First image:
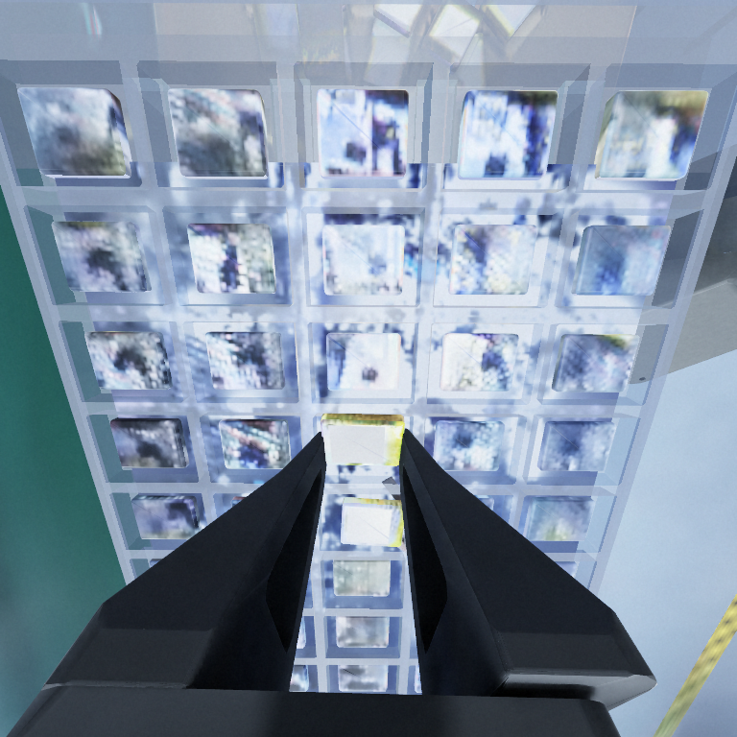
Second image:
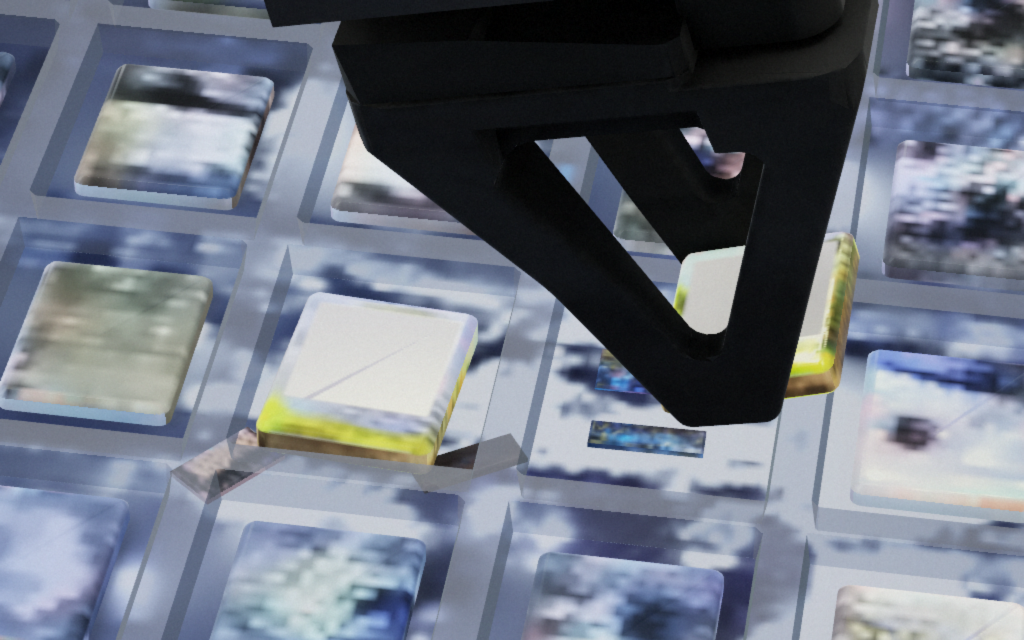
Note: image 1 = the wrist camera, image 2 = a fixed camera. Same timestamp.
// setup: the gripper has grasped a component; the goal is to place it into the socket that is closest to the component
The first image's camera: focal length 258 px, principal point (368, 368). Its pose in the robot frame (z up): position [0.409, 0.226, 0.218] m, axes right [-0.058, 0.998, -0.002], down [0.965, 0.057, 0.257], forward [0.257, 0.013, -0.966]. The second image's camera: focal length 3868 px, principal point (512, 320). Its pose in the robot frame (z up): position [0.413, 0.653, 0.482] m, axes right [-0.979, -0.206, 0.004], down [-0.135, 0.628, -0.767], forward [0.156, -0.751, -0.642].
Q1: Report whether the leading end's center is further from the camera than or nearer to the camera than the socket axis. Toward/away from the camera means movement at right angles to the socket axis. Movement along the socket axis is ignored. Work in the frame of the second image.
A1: Nearer

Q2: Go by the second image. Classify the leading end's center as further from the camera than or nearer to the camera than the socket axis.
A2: Nearer

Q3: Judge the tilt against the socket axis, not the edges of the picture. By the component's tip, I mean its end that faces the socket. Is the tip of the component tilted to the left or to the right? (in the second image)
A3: The tip is tilted to the right.

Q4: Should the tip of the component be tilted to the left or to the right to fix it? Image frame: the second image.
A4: The tip should be tilted to the left.

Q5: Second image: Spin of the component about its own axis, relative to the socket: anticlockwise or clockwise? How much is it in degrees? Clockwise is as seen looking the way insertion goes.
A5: 0 degrees

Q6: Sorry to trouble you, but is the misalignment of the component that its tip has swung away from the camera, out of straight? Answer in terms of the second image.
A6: No

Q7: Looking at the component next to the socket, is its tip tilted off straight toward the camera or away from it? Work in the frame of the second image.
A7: Its tip is tilted off toward the camera.
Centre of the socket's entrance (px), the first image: (363, 451)
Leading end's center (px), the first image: (362, 435)
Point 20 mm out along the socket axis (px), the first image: (361, 479)
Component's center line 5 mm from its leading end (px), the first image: (362, 445)
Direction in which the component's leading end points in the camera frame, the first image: [0.02, -0.54, 0.84]
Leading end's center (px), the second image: (763, 335)
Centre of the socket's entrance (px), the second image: (661, 382)
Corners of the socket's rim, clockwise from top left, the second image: (561, 271), (800, 295), (768, 501), (514, 474)
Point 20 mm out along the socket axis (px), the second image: (665, 277)
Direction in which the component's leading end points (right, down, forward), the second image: [0.30, 0.77, 0.57]
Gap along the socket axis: 11.3 mm
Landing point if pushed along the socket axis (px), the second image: (760, 394)
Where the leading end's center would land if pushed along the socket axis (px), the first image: (363, 423)
